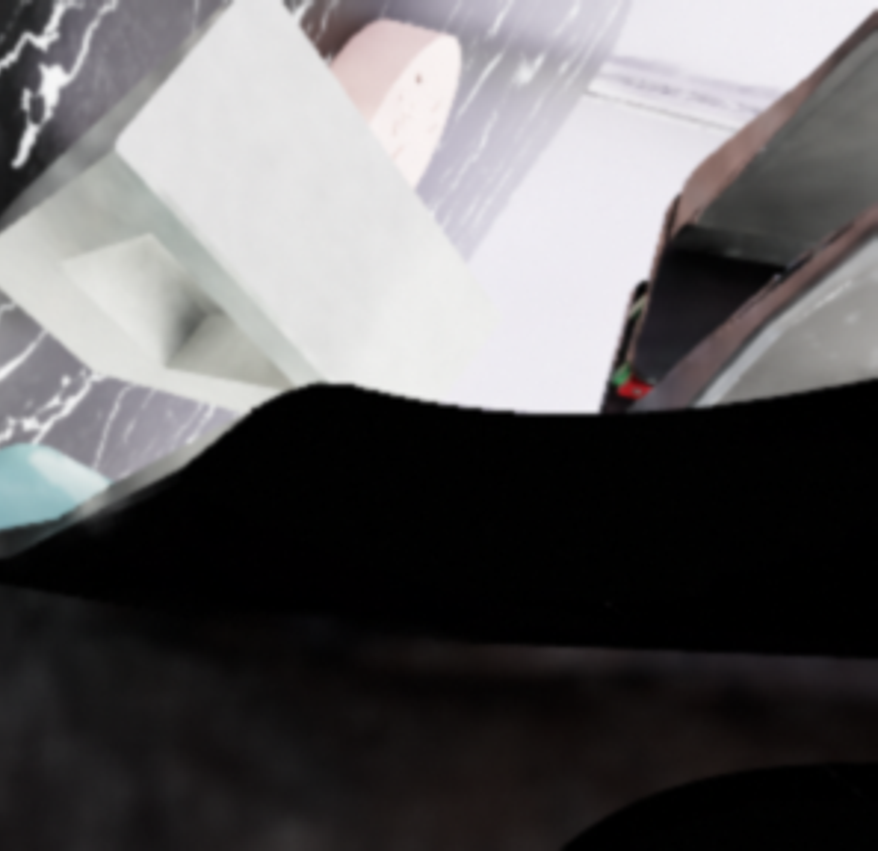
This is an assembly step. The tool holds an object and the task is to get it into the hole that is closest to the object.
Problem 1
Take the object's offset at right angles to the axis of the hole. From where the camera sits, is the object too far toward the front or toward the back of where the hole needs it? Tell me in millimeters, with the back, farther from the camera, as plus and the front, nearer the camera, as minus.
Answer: -20.0 mm

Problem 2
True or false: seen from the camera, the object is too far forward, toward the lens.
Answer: True

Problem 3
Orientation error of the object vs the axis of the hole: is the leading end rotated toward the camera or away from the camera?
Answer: Away

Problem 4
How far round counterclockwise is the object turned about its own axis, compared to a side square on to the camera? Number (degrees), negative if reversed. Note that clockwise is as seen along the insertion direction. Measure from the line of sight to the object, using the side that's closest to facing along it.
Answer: -32

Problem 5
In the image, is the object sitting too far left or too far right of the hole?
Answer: Right

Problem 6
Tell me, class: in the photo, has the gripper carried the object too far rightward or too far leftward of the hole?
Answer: It has carried it too far rightward.
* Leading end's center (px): (156, 518)
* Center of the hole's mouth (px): (159, 318)
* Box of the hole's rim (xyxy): [54, 233, 303, 394]
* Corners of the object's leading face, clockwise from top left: (40, 435), (202, 516), (335, 646), (133, 518)
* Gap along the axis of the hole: 23.8 mm
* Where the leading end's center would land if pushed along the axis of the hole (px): (282, 356)
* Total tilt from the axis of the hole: 5°
